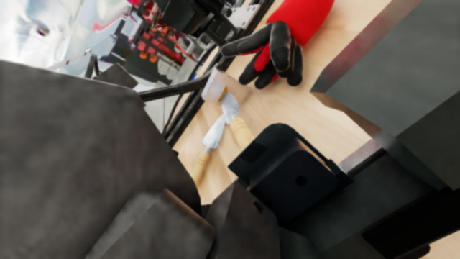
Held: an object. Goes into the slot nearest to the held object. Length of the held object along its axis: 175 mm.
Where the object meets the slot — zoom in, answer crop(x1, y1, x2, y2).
crop(180, 50, 280, 150)
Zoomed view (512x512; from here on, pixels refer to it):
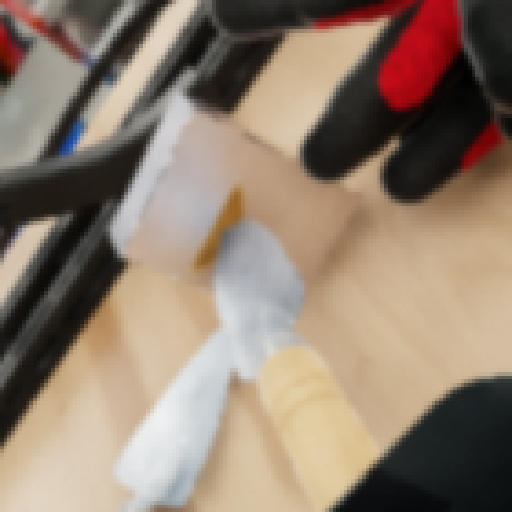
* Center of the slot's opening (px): [224, 232]
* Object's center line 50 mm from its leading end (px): [264, 307]
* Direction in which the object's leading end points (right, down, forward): [-0.25, -0.58, 0.78]
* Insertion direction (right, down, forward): [-0.32, -0.56, 0.76]
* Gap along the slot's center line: 2 mm
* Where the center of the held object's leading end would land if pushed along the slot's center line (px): [221, 229]
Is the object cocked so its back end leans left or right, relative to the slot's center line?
Left
